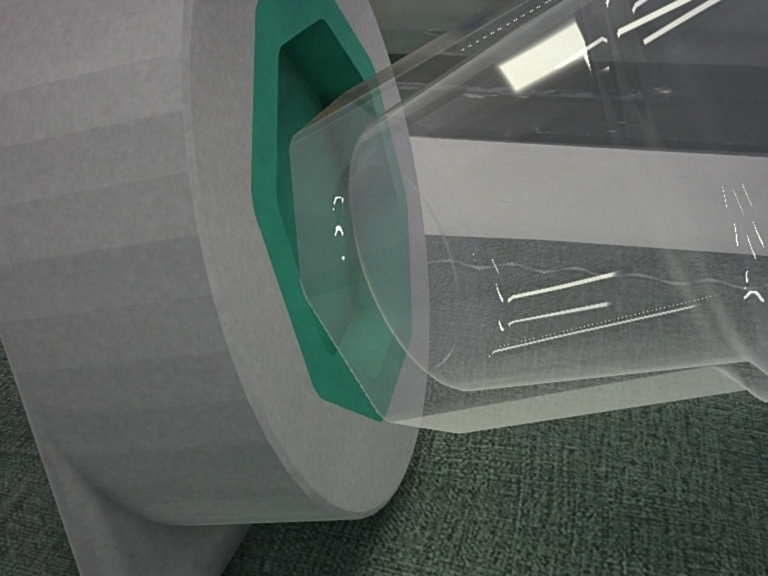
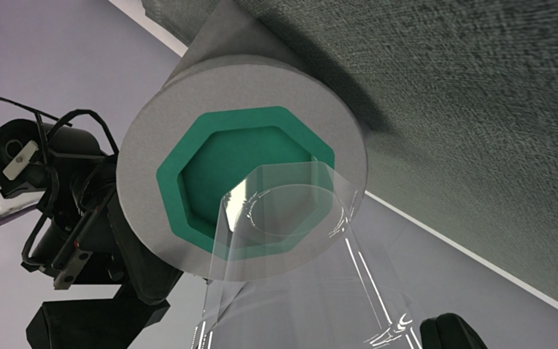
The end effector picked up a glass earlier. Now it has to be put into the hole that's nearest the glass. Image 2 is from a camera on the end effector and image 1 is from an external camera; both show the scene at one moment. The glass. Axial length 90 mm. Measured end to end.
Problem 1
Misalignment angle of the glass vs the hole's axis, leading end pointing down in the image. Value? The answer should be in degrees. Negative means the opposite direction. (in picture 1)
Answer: 11

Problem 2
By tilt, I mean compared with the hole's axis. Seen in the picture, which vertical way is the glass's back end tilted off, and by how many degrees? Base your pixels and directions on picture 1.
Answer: Up, 11°

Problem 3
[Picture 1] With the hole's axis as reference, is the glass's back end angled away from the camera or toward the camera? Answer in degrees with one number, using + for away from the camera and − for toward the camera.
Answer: -13

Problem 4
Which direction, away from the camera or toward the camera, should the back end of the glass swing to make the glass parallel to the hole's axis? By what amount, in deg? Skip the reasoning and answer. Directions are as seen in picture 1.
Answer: 13° away

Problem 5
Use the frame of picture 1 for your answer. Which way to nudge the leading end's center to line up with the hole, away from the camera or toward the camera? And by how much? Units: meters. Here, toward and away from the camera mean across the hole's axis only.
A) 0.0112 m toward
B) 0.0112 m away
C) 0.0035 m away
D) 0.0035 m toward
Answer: B

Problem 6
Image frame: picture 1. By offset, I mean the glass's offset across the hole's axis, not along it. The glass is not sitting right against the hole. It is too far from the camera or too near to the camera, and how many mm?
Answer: Too near to the camera, by 11.2 mm.
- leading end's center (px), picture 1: (401, 263)
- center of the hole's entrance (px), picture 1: (350, 201)
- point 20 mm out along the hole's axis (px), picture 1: (446, 185)
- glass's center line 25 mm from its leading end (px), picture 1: (523, 219)
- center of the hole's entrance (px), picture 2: (252, 193)
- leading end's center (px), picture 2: (289, 210)
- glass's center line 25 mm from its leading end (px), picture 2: (296, 257)
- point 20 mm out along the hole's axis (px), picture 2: (256, 216)
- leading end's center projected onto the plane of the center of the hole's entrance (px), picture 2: (285, 197)
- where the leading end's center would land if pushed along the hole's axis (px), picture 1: (341, 271)

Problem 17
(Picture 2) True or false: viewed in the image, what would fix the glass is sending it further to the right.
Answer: False
